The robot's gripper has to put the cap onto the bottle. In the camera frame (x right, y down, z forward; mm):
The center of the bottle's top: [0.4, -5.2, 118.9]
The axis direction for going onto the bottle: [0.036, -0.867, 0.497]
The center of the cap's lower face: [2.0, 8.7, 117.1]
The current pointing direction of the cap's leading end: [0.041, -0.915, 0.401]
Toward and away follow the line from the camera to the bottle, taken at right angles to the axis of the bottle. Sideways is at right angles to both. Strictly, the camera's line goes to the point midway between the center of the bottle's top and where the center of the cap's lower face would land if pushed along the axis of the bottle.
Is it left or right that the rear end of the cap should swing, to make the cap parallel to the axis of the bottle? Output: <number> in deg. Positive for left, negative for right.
0
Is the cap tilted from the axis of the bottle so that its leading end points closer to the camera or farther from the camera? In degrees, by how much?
closer, 6 degrees
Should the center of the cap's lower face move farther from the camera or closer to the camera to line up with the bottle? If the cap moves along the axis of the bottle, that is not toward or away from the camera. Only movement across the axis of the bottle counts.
closer
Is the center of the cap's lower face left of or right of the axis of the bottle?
right
